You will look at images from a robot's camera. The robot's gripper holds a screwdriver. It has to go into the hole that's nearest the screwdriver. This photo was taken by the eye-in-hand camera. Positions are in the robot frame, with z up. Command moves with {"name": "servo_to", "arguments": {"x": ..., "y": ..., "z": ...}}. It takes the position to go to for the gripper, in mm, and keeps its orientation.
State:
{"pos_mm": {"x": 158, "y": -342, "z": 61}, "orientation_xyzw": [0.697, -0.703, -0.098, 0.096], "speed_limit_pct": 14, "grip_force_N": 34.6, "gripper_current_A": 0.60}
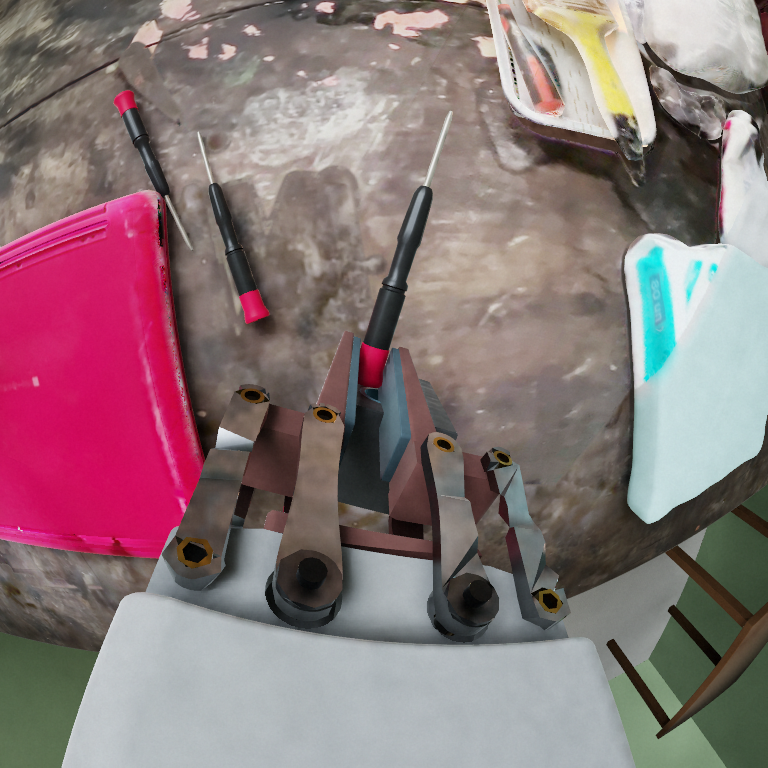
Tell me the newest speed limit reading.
14%
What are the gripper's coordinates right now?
{"x": 158, "y": -342, "z": 61}
